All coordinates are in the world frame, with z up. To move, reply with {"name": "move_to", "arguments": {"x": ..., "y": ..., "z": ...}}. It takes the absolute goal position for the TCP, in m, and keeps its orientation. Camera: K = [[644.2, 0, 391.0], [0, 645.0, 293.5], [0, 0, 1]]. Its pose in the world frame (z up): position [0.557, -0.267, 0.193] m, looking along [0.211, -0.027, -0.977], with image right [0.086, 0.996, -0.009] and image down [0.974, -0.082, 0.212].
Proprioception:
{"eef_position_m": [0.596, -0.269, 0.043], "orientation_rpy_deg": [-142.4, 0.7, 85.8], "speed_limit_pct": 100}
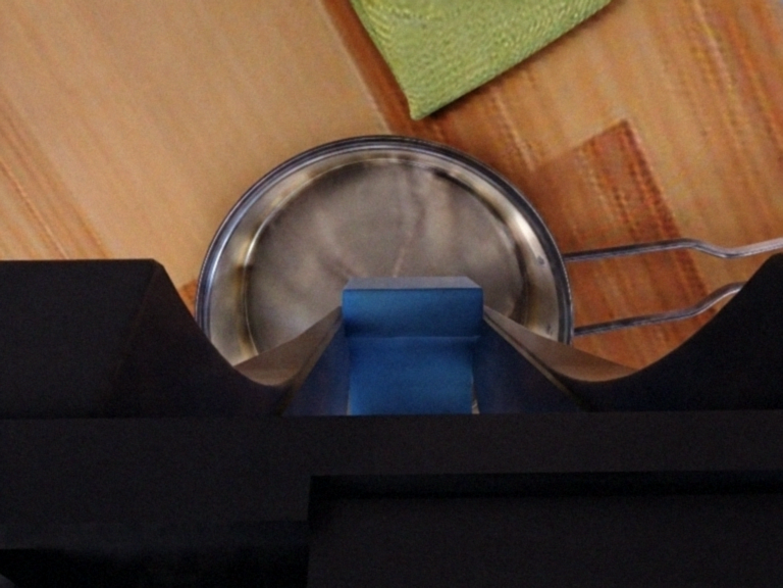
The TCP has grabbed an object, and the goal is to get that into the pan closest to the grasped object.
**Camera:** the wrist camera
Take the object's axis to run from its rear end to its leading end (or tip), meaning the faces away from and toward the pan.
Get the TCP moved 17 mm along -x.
{"name": "move_to", "arguments": {"x": 0.579, "y": -0.269, "z": 0.043}}
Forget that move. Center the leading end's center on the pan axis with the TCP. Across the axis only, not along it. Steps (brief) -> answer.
Now at [0.596, -0.269, 0.043]
Move by [-0.016, -0.005, 0.000]
x: 0.596 - 0.016 = 0.580
y: -0.269 - 0.005 = -0.274
z: 0.043 + 0.000 = 0.043
Answer: {"name": "move_to", "arguments": {"x": 0.580, "y": -0.274, "z": 0.043}}
